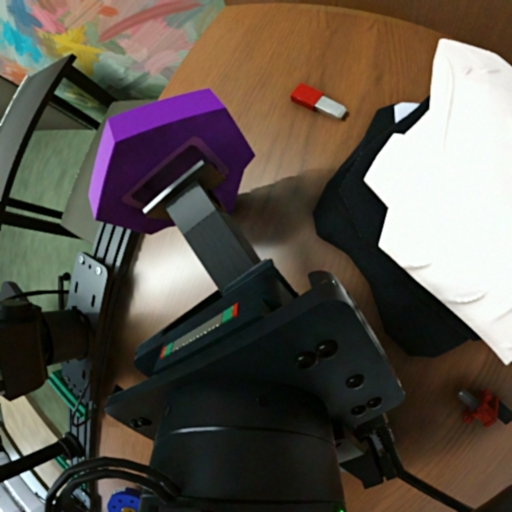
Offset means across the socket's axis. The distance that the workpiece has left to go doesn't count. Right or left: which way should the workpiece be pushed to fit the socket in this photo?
It should be pushed to the left.

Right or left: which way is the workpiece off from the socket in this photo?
It's off to the right.

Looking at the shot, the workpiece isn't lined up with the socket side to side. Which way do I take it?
Left

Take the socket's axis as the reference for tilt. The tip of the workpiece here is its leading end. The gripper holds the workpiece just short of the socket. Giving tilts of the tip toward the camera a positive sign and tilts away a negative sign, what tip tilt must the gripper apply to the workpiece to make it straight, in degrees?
-10°

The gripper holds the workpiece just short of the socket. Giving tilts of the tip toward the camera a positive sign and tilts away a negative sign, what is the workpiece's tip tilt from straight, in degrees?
+10°

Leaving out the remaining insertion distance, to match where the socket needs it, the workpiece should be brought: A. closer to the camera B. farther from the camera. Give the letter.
A

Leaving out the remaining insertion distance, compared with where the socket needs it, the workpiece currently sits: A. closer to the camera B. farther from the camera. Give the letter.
B

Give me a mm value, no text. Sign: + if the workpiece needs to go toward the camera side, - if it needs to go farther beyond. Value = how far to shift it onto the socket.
3.7

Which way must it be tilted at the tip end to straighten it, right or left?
right

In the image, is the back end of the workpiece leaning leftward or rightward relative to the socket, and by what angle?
Rightward, 5°
